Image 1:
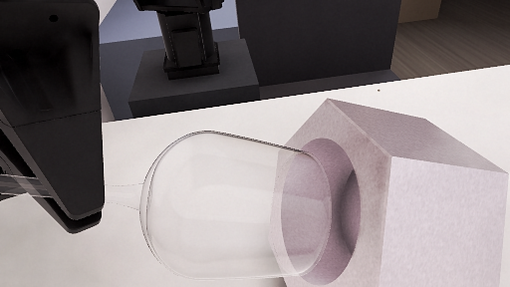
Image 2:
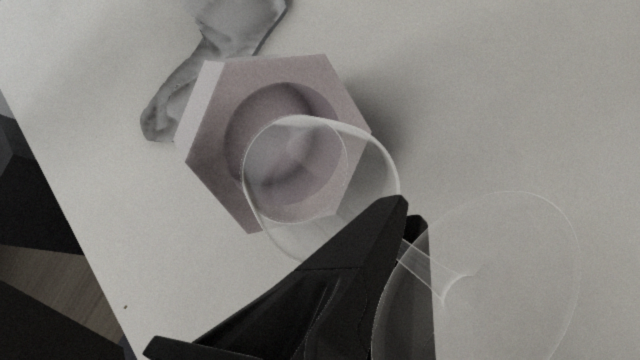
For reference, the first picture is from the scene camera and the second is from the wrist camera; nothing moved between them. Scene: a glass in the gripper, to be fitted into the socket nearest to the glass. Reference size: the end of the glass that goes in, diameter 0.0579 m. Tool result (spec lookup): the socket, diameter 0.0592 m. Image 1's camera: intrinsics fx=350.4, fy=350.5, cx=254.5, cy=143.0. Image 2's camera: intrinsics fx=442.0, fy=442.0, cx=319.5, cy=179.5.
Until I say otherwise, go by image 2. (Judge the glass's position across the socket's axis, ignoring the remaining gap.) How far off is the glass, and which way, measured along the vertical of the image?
12.0 mm toward the bottom
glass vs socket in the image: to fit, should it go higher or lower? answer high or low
high
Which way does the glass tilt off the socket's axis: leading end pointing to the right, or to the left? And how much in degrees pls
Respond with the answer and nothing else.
1 degree right
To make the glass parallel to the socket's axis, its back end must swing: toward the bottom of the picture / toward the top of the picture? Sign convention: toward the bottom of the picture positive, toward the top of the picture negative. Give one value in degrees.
0
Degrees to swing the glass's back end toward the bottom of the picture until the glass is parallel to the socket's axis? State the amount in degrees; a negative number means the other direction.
0
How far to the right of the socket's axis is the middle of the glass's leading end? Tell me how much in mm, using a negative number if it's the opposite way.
4.3
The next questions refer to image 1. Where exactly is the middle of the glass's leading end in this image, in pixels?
(296, 211)
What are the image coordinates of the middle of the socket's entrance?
(313, 208)
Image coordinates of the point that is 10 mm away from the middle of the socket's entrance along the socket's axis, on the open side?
(292, 207)
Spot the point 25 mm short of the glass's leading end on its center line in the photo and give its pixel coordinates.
(244, 206)
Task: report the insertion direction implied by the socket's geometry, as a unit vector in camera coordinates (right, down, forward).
[0.92, 0.13, 0.37]
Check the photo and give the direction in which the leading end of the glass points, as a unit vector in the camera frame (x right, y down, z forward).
[0.92, 0.15, 0.36]
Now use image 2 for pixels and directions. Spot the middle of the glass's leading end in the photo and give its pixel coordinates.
(295, 169)
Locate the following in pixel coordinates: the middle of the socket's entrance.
(285, 146)
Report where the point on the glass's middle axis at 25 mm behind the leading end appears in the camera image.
(313, 184)
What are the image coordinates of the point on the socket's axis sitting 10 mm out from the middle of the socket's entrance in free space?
(292, 150)
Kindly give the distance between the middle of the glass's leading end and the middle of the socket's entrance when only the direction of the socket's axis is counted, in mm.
0.6
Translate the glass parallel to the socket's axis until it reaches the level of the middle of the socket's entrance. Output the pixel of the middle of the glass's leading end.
(294, 169)
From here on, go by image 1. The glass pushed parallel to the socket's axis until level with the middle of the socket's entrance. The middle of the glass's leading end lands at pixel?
(298, 211)
